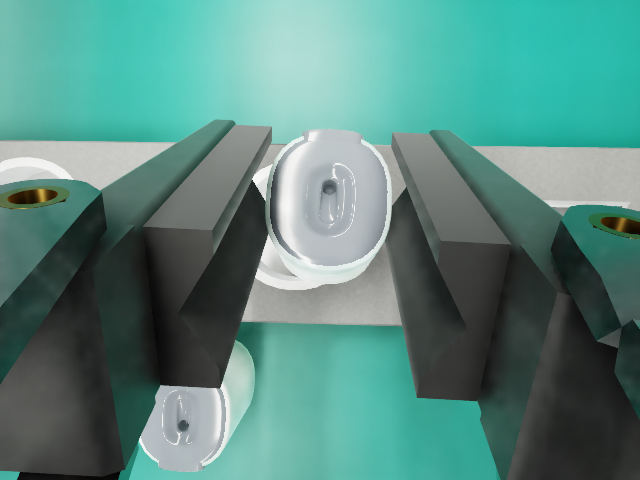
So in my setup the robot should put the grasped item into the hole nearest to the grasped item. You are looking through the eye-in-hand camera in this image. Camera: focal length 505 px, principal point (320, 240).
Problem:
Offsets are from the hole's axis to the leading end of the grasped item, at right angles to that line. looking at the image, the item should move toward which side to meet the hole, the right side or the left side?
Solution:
the left side

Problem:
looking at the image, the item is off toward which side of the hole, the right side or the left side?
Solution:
the right side

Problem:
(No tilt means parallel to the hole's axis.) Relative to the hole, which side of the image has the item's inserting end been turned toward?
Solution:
Left

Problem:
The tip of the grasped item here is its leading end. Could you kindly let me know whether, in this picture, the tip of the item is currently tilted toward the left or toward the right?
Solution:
The tip is tilted toward the left.

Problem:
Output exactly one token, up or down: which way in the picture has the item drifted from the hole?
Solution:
down

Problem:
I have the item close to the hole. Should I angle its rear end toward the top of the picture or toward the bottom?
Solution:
Bottom

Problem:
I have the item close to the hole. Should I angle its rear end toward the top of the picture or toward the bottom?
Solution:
Bottom
